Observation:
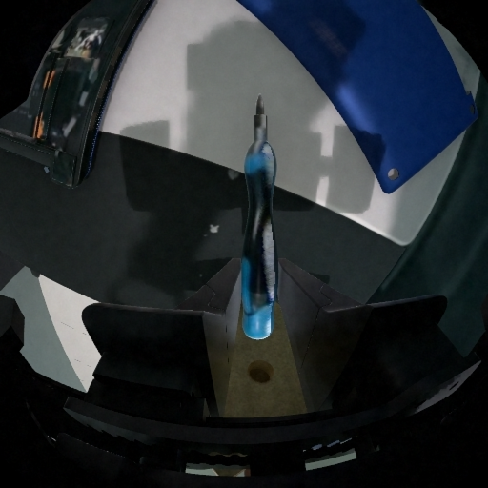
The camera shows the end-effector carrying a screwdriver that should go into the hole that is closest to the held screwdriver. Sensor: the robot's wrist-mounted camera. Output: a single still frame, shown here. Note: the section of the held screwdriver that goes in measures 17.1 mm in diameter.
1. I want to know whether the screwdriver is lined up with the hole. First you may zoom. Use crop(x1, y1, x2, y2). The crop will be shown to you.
crop(130, 200, 370, 440)
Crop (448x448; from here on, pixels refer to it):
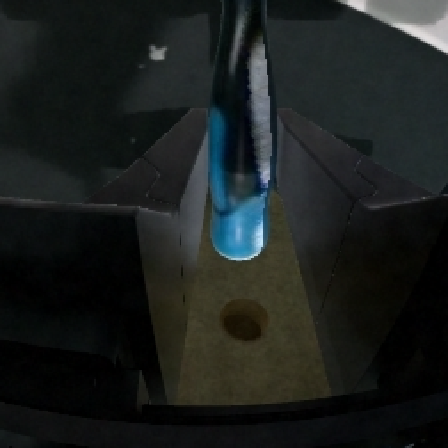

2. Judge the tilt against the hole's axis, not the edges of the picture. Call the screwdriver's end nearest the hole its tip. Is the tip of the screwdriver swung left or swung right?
It's swung right.

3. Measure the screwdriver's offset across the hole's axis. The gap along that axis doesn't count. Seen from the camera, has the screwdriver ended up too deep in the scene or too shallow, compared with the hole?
Too deep

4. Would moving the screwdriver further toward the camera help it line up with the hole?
Yes

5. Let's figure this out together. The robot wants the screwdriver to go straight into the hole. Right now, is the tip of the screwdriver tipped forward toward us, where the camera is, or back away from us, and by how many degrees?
Forward toward us, 11 degrees.

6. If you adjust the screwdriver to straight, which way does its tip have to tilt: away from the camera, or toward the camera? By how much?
Away from the camera, 11 degrees

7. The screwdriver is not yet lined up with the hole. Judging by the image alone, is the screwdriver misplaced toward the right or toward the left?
Toward the left

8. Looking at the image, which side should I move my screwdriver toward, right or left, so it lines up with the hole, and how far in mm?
Right, 8.7 mm
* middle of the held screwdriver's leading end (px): [239, 248]
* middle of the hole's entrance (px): [244, 319]
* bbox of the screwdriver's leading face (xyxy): [214, 233, 262, 263]
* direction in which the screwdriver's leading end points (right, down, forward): [0.00, 0.96, 0.28]
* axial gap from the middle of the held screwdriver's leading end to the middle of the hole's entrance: 34.3 mm
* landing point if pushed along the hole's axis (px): [224, 303]
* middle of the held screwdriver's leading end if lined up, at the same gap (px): [264, 265]
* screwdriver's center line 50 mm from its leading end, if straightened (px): [272, 110]
